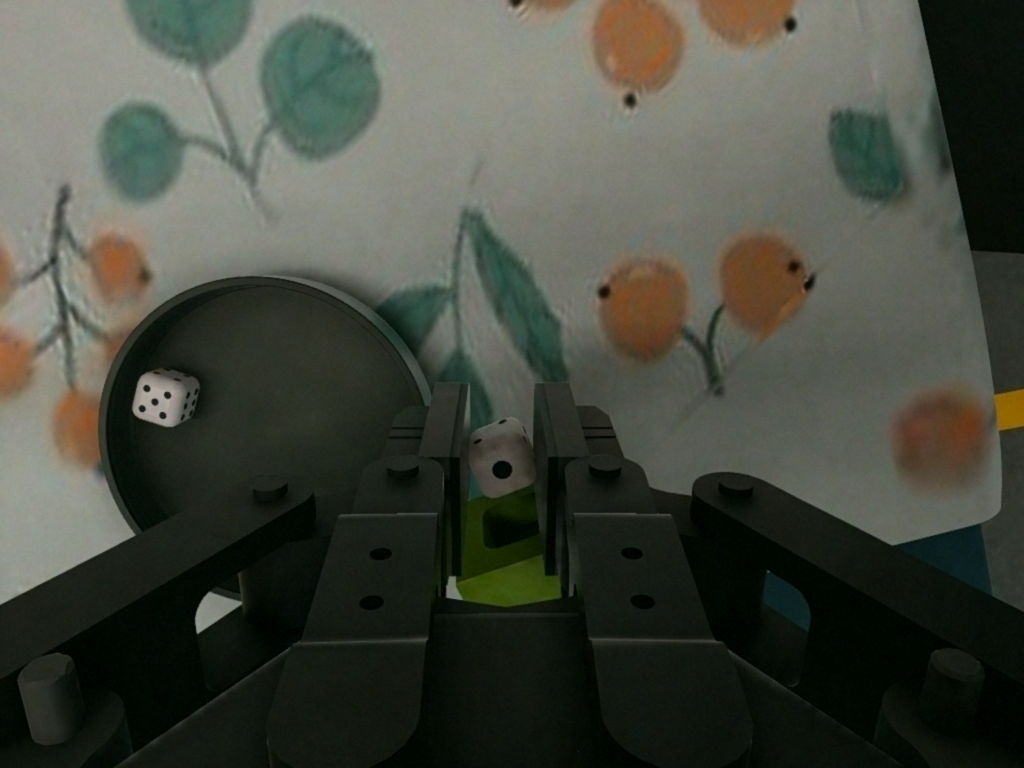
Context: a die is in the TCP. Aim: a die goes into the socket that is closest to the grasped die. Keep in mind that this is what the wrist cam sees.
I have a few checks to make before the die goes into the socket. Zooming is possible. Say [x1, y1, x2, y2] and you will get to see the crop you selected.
[430, 400, 640, 610]
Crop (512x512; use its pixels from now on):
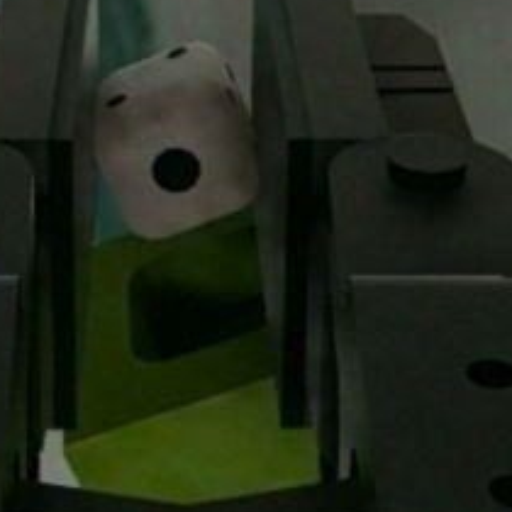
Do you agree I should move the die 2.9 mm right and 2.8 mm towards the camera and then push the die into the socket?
No. That move goes the wrong way. Tilt the die's rear end 10° towards the camera, pivoting on its leading end. Shift the die 2.9 mm left and 2.8 mm towards the camera. Then slide it straight in.
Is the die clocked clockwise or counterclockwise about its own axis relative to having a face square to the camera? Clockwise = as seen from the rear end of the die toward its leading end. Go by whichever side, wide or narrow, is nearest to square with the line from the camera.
clockwise
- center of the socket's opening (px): (207, 291)
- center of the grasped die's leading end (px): (204, 201)
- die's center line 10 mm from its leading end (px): (157, 99)
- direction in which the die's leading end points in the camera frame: [0.39, 0.87, 0.30]
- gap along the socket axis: 6.4 mm
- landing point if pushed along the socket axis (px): (230, 258)
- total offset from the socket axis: 4.1 mm
